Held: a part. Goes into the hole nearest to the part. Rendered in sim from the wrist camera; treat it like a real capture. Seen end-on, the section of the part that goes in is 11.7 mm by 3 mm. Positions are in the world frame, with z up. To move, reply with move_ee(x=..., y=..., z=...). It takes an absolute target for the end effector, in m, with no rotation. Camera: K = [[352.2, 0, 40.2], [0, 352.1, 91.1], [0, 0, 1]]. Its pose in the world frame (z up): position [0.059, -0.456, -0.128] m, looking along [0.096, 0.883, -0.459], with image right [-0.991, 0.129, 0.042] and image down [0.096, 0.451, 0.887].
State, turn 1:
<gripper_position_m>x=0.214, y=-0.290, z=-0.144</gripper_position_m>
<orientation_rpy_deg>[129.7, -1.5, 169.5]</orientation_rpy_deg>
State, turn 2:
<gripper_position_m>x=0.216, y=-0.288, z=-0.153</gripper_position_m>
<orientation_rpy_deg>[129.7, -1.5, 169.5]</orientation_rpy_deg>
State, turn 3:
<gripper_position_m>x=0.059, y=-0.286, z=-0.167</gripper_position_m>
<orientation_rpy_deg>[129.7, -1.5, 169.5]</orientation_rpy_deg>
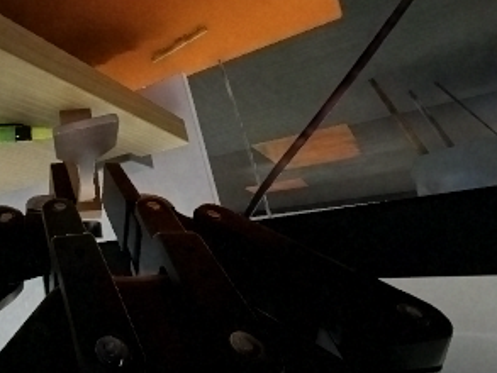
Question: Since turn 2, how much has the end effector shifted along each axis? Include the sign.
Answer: x=-0.157, y=0.002, z=-0.014
